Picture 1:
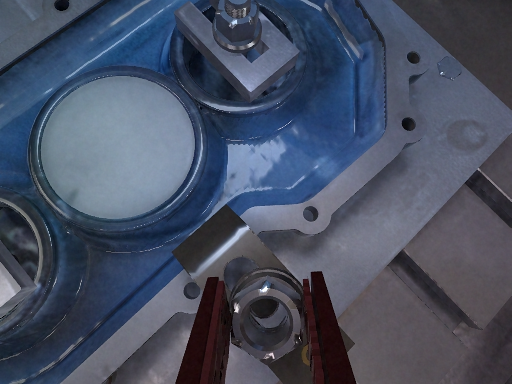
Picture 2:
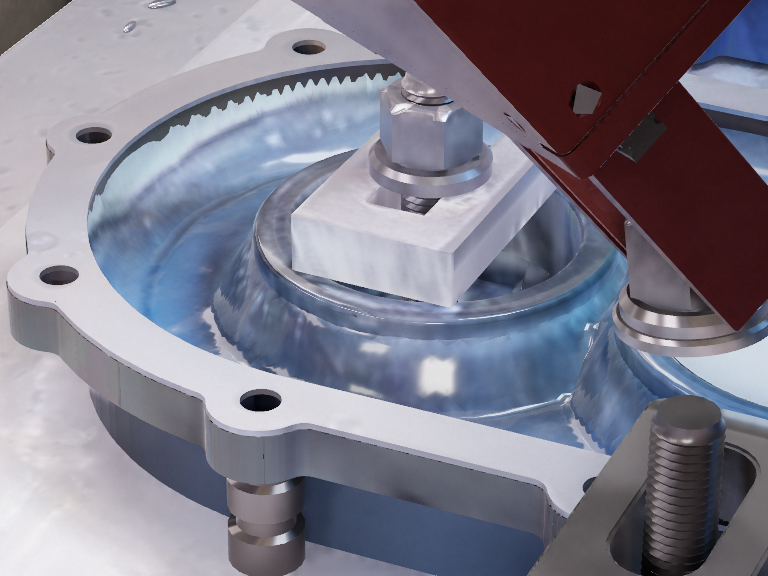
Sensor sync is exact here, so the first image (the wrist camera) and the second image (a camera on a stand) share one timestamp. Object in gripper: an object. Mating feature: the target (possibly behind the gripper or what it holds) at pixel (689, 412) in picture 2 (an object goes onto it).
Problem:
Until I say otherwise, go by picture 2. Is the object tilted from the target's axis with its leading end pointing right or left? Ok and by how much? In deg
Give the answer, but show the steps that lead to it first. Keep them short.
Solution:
Leading end at (696, 319)
10 mm back along its center line: (693, 271)
If it were straight, that would be at (700, 273)
The difference has a component of 6.8 px left
At about 5.31 px/mm, that's 6.8 / 5.31 = 1.3 mm
Its tail end leans asin(1.3 / 10) = 7° that way, so its leading end points right
Final answer: 7° right
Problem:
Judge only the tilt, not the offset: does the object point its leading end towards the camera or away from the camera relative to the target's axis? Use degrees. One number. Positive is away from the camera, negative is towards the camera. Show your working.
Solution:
If it were straight, the object would be seen about 59° from end-on
It's seen about 64° from end-on
Its tail end leans 64 - 59 = 5° away from the camera, so its leading end points towards the camera
Final answer: -5
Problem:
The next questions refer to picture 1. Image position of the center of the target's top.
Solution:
(263, 302)
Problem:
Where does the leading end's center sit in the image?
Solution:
(268, 307)
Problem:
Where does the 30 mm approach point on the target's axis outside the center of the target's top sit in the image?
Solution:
(270, 311)
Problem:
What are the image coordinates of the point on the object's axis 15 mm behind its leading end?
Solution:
(267, 316)
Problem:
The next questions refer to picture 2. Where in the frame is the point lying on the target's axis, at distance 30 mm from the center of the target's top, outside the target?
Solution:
(698, 279)
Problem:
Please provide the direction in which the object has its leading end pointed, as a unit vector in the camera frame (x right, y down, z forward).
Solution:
[0.11, 0.90, 0.42]
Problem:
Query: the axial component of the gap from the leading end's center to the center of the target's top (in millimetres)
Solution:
21.2
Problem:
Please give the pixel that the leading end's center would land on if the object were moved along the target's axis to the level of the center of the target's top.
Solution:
(689, 412)
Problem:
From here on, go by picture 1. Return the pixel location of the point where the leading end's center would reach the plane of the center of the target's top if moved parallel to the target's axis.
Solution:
(264, 302)
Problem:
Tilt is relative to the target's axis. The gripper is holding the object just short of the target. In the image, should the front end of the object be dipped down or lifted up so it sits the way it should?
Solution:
down
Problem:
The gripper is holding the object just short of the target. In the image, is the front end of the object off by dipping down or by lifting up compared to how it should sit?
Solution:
up
